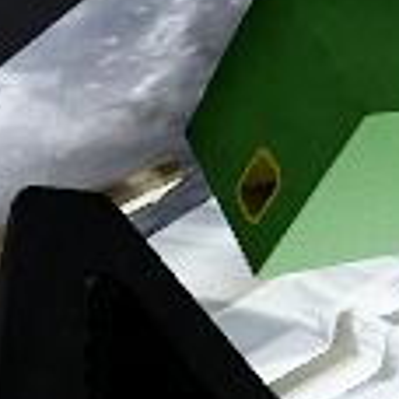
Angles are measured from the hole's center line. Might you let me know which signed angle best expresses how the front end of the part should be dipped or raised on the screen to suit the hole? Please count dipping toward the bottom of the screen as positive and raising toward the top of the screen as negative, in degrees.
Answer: +11°

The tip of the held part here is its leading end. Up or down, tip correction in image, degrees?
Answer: Down 11°

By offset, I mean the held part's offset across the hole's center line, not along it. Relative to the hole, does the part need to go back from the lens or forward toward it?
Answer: Forward toward the lens, 6 mm.

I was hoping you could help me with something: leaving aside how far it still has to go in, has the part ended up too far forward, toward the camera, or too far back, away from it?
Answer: back

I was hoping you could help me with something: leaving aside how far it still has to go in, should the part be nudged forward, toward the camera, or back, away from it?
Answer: forward

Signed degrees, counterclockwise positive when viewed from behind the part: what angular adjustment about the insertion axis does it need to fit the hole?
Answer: +10

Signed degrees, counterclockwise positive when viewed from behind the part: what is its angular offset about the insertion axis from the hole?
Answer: -10

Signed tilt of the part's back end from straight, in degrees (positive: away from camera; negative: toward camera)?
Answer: -20°

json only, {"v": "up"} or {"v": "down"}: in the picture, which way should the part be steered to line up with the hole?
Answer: {"v": "down"}

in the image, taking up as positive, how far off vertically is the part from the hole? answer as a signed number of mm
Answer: +3 mm
